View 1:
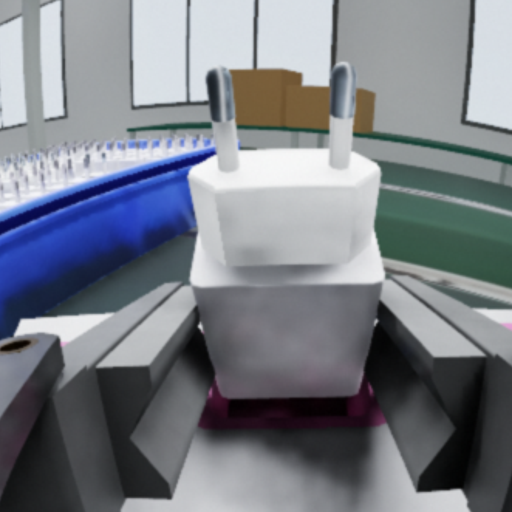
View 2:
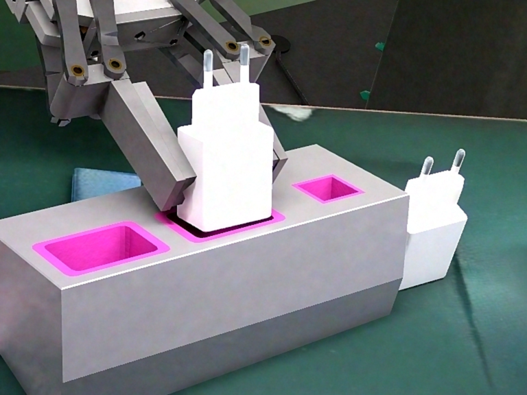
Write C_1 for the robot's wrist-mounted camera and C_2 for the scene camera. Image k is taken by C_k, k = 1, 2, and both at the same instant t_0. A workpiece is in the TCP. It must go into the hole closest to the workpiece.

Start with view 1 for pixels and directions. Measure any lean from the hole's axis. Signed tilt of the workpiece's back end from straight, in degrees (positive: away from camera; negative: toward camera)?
-3°
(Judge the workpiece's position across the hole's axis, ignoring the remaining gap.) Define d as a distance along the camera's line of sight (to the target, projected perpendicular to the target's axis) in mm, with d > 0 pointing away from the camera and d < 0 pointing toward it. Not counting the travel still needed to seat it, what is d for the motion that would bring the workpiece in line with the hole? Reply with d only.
-2.7
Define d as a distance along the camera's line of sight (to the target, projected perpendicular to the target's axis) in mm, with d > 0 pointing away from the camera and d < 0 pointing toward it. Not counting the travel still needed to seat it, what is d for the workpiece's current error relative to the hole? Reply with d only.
2.7
